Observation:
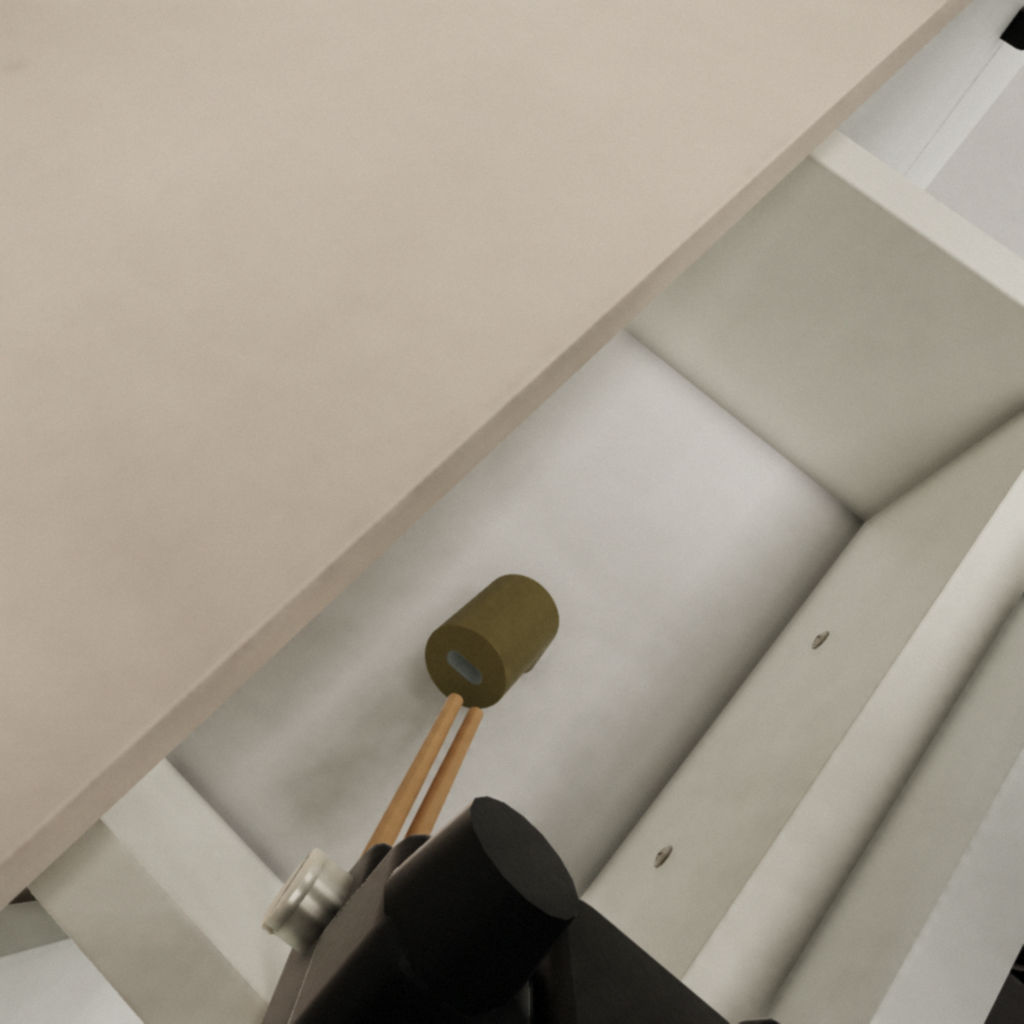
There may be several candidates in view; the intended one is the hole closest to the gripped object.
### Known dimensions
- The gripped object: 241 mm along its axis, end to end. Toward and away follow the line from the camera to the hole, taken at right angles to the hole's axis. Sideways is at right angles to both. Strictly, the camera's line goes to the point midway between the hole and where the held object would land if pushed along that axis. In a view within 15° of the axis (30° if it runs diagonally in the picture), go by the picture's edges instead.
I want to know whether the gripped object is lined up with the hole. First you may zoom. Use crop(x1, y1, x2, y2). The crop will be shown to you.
crop(320, 580, 560, 820)
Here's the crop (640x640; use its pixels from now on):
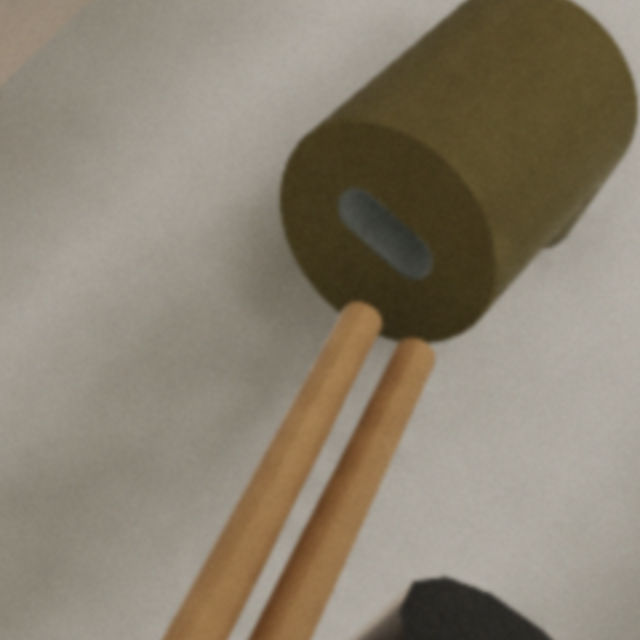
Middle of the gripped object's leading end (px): (391, 331)
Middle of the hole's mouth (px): (385, 234)
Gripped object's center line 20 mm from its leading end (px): (331, 451)
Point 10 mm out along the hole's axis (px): (342, 275)
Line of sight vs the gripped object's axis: 43.6°
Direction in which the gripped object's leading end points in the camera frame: [0.27, -0.43, 0.86]
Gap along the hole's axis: 16.2 mm
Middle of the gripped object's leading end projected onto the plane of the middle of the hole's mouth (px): (458, 260)
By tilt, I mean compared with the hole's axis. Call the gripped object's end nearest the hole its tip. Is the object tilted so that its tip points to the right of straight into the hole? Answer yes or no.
no
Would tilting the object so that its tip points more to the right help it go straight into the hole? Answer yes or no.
yes
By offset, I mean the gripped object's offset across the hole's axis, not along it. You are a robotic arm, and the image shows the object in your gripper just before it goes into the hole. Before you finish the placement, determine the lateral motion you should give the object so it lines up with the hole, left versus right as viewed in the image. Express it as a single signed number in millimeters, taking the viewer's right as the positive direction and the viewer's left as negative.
-8.5 mm
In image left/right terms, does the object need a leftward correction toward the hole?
Yes
